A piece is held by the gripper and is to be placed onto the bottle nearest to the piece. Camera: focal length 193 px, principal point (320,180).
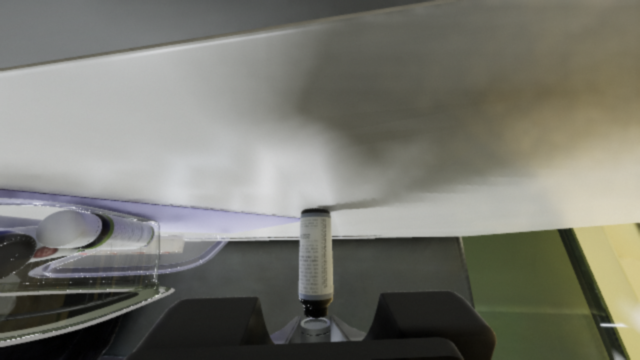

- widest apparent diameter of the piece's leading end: 31 px
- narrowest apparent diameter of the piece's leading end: 12 px
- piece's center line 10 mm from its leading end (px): (315,340)
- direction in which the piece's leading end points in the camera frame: [-0.01, -0.95, 0.31]
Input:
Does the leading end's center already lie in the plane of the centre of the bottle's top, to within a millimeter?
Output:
no
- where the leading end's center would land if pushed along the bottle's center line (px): (315,310)
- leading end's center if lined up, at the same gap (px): (316,326)
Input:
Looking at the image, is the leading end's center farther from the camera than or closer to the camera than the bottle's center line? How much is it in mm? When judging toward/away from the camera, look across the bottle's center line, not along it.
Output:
farther, 6 mm
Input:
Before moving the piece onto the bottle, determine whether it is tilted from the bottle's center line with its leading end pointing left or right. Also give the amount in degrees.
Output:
0 degrees
